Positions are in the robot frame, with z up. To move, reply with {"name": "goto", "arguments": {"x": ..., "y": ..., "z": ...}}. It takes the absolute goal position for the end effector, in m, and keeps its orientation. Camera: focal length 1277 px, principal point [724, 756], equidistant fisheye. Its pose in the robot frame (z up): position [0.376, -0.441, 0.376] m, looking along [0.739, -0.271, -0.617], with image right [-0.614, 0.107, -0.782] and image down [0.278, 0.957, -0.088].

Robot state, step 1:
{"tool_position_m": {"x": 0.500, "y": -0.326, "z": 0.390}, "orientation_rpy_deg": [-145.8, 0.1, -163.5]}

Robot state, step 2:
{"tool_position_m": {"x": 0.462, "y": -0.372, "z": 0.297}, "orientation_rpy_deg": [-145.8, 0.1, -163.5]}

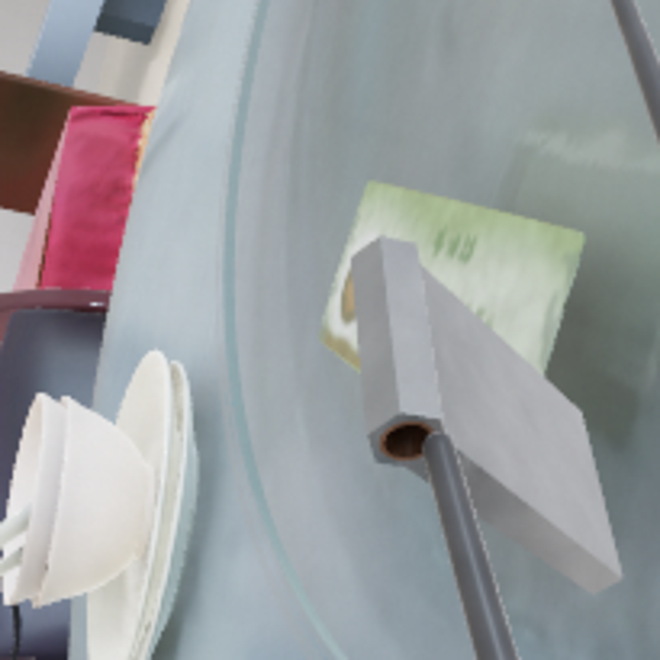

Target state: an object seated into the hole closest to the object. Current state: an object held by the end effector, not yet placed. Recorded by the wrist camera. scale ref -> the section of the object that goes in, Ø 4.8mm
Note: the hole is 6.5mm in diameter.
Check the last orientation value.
[-145.8, 0.1, -163.5]
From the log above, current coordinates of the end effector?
{"x": 0.462, "y": -0.372, "z": 0.297}
